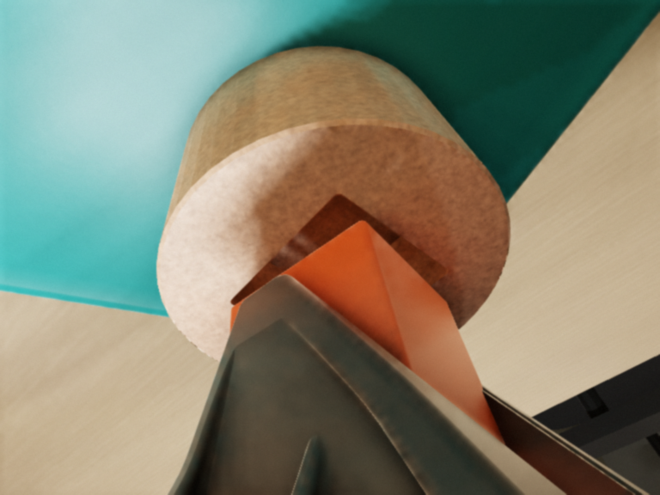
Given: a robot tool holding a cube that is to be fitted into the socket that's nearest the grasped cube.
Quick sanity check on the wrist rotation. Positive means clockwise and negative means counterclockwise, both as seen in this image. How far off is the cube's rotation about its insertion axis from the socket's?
9.4°
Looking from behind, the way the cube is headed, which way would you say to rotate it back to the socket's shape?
Counterclockwise.
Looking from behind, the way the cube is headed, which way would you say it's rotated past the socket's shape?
Clockwise.
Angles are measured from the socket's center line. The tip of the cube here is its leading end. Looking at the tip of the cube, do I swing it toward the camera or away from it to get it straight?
Away
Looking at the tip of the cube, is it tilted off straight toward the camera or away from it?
Toward
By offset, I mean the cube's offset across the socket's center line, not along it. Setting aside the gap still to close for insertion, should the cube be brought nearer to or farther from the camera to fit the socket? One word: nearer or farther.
nearer
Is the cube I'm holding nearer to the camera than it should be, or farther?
It's farther than it should be.
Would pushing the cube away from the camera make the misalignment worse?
Yes
